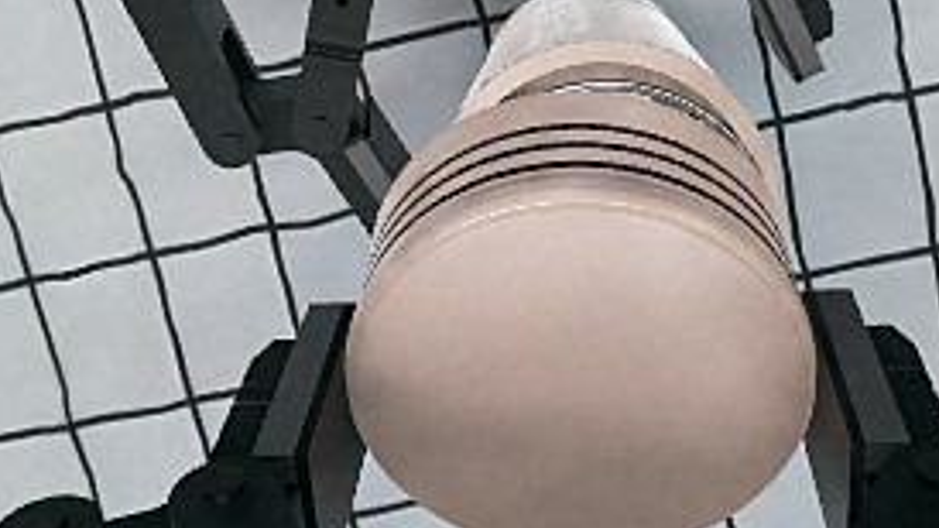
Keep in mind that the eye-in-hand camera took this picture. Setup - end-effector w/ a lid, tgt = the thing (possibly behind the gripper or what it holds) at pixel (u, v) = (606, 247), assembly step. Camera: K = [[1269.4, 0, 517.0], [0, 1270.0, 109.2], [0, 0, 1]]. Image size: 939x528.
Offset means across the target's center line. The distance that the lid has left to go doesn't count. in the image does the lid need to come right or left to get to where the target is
right
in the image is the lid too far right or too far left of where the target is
too far left
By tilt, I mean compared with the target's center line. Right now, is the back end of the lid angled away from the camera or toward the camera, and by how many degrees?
Away from the camera, 19 degrees
